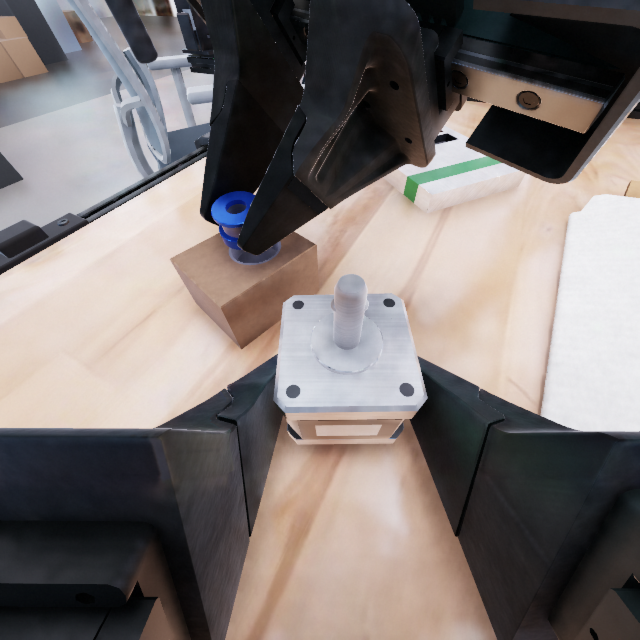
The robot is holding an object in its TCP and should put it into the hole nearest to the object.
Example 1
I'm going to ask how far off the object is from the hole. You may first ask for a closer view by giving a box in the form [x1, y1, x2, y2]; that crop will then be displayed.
[210, 170, 330, 290]
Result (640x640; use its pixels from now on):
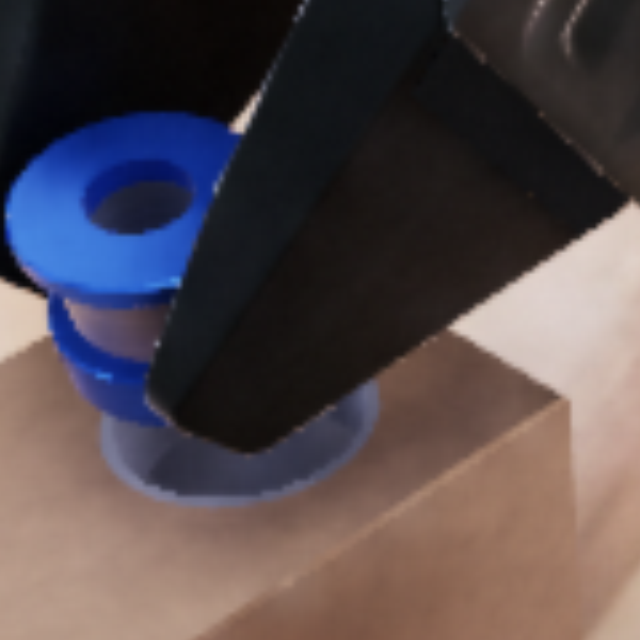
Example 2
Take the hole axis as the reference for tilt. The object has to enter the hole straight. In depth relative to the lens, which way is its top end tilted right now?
Toward the lens
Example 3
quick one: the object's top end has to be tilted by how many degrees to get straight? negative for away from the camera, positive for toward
-8°
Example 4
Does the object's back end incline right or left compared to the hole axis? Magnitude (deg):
2 degrees left
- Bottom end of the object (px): x=187, y=339
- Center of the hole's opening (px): x=240, y=413
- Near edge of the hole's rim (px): x=263, y=493
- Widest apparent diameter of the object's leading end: 244 px
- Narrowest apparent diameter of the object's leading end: 168 px
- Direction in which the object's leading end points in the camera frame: [0.02, 0.49, 0.87]
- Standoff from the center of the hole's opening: 8.2 mm
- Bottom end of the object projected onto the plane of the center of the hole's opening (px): x=210, y=419
